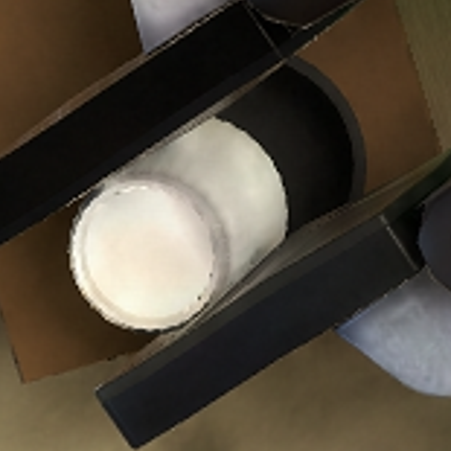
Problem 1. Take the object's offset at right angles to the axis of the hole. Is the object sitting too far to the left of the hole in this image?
Yes
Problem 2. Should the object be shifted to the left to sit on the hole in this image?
No
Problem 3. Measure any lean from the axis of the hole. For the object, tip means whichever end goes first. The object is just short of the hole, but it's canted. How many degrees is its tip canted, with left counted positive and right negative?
-2°
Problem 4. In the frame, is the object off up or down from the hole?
down
